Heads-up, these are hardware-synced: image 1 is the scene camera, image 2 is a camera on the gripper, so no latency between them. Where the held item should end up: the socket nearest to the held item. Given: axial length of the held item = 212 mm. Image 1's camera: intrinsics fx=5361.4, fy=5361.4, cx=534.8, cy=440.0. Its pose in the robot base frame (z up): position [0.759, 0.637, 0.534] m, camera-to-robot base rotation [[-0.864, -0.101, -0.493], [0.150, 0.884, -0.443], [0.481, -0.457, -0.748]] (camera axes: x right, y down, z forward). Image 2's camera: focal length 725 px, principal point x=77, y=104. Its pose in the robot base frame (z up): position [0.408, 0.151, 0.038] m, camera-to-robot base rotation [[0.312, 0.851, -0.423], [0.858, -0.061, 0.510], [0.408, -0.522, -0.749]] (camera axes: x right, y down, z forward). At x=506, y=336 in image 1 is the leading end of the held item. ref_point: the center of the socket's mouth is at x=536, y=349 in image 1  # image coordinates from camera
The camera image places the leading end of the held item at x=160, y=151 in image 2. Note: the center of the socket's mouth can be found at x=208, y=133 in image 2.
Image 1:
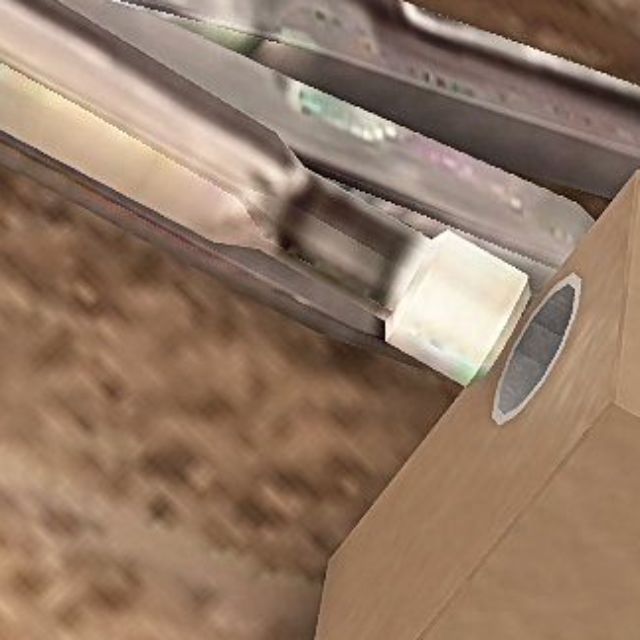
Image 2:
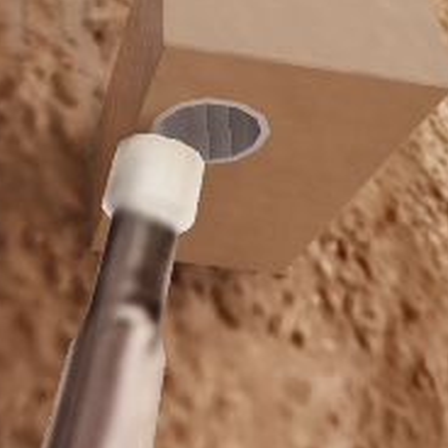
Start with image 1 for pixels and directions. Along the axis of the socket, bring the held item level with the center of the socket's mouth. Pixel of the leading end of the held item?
x=518, y=342
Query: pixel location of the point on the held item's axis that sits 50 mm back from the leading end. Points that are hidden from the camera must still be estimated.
x=226, y=177
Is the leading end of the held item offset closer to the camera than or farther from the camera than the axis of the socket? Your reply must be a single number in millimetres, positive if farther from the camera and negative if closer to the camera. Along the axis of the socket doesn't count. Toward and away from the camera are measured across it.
+11.7
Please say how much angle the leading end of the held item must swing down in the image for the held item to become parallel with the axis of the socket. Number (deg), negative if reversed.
-1
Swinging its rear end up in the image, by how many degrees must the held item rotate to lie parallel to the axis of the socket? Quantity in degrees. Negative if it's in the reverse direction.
-1
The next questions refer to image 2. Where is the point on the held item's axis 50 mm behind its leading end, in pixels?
x=112, y=370
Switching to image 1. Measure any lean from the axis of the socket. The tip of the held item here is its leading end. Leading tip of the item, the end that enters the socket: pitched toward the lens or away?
Toward the lens
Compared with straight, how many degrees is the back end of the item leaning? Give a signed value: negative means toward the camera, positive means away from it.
+11°
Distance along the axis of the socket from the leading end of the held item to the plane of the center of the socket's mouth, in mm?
2.1 mm
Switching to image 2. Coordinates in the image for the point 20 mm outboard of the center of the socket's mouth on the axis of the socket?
x=212, y=211
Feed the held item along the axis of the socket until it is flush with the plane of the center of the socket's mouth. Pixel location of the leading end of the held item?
x=160, y=144
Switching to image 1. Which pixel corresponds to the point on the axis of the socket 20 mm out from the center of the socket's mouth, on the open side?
x=425, y=288
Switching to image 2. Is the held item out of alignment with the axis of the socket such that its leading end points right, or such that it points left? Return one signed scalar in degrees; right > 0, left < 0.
+11
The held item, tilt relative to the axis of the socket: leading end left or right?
right
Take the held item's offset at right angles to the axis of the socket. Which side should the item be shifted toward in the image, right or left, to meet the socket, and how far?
Right, 10.9 mm
